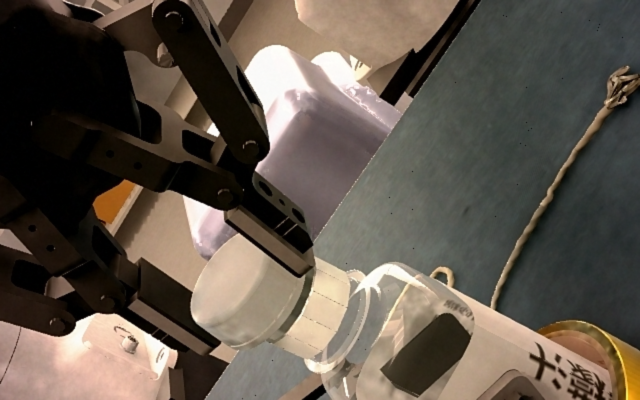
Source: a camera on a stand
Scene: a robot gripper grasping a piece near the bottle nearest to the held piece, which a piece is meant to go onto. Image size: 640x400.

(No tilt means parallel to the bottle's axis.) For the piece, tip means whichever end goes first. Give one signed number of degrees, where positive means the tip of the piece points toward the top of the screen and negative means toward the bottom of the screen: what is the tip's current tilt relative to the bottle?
-9
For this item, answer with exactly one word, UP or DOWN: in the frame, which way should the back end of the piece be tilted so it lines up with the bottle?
DOWN
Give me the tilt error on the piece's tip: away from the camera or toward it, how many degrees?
Away from the camera, 7°
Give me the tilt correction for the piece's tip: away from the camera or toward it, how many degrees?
Toward the camera, 7°
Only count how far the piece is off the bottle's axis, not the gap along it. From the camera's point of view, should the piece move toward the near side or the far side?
Toward the near side.
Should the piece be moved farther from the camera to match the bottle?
No
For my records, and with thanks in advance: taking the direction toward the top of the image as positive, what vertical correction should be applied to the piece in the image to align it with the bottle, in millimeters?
+5 mm
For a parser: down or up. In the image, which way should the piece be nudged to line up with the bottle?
up
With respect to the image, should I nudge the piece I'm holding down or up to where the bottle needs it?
up
